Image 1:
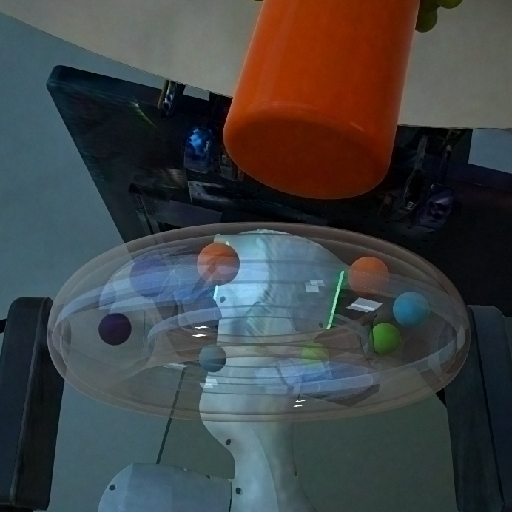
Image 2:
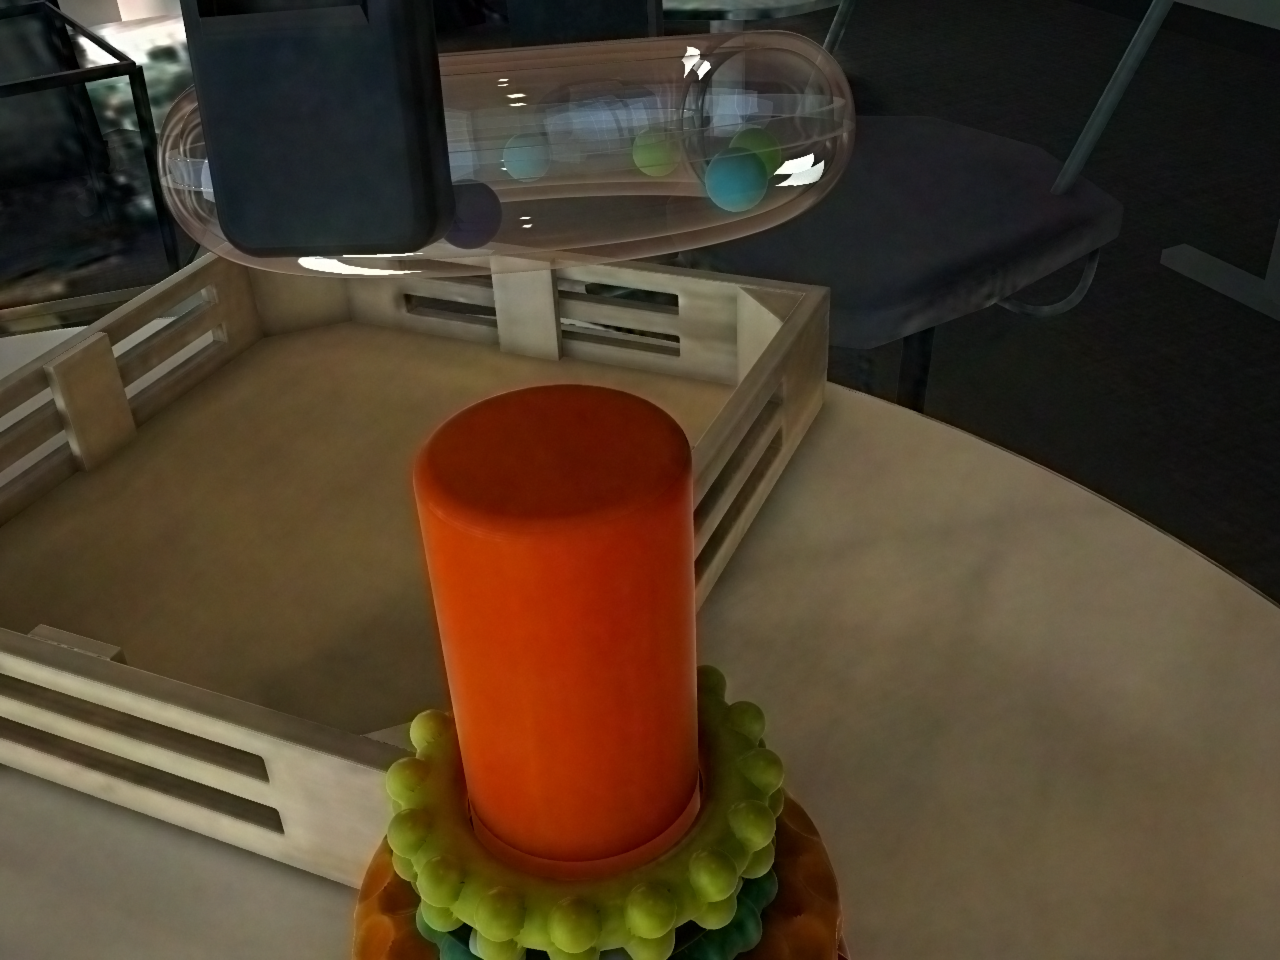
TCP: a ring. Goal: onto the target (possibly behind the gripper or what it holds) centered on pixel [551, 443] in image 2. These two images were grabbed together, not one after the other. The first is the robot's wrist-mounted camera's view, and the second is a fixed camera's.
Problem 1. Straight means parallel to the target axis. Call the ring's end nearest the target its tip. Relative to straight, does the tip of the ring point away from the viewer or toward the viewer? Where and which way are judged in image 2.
toward

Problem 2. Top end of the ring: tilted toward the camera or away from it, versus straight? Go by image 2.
Away

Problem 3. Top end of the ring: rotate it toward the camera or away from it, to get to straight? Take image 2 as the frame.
Toward

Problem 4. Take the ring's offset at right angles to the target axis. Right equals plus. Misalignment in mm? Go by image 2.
-1 mm

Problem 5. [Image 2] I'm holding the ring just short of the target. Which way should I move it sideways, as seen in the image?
Right.

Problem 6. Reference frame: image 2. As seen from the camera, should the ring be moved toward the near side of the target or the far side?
far

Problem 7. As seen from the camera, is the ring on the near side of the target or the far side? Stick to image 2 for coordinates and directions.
near

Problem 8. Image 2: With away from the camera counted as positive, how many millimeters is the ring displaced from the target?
-2 mm
